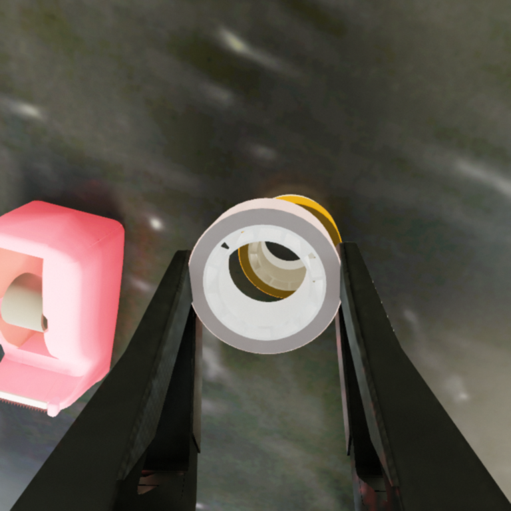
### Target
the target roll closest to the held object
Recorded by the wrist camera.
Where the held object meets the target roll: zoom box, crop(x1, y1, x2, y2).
crop(120, 110, 380, 370)
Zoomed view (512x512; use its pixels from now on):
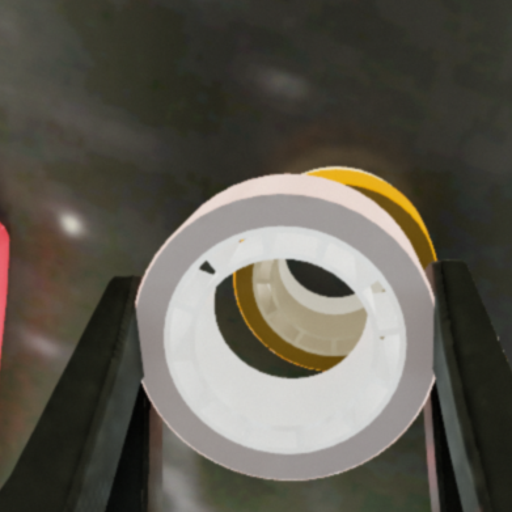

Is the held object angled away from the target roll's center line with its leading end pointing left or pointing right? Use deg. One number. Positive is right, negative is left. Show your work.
Leading end at (290, 307)
10 mm back along its center line: (286, 328)
If it were straight, that would be at (286, 333)
The difference has a component of 0.0 px left
At about 6.6 px/mm, that's 0.0 / 6.6 = 0.0 mm
Its rear end leans asin(0.0 / 10) = 0° that way
=> 0

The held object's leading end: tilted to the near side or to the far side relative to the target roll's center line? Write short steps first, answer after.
Leading end at (290, 307)
10 mm back along its center line: (286, 328)
If it were straight, that would be at (286, 333)
The difference has a component of 5.1 px to the near side
At about 5.98 px/mm, that's 5.1 / 5.98 = 0.9 mm
Its rear end leans asin(0.9 / 10) = 5° that way, so its leading end points to the far side
=> far side

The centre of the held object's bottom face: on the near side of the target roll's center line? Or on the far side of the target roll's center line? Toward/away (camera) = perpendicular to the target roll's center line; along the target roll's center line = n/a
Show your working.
Leading end at (290, 307), target roll at (334, 282)
Gap along the axis ≈ 31.6 mm
Pushed straight on, it lands at (299, 247)
Its miss has a component of 32.5 px to the near side
Scale that way ≈ 4.55 px/mm
Offset = 32.5 / 4.55 = 7.1 mm
=> near side

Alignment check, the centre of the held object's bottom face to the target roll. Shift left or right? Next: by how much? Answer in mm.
7.7 mm right

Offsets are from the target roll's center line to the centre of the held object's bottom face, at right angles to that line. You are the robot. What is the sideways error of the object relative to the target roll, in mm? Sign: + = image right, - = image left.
-7.7 mm

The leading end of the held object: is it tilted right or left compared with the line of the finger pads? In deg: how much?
0°

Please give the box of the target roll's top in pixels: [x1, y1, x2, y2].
[233, 181, 437, 372]

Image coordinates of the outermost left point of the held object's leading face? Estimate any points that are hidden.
(158, 296)

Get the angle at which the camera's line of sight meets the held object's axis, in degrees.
19

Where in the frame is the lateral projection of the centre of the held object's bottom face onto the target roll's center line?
(333, 350)
